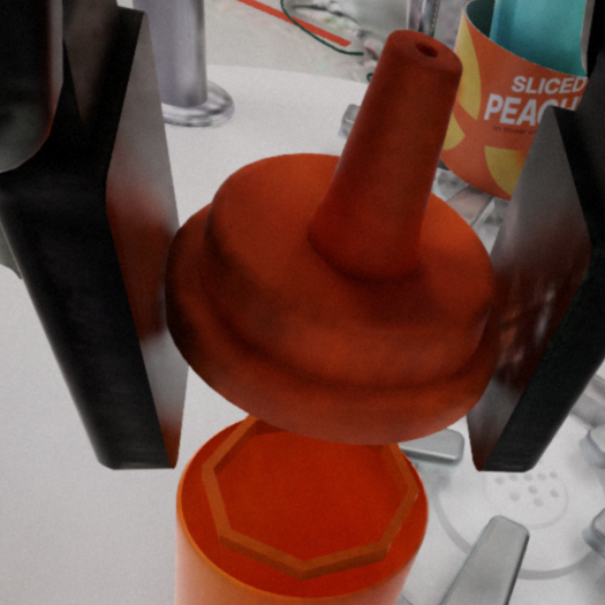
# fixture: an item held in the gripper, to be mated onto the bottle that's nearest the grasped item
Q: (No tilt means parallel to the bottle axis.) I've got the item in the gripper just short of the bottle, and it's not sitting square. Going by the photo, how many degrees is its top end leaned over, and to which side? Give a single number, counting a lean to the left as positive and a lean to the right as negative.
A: -3°
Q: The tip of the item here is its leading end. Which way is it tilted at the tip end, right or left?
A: left
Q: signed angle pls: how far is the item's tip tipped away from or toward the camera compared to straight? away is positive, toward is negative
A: +3°
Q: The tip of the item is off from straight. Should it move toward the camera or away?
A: toward
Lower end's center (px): [343, 321]
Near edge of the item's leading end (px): [326, 448]
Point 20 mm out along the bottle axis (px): [329, 381]
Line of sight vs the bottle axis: 36°
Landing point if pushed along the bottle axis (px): [321, 478]
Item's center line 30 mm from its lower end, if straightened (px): [383, 40]
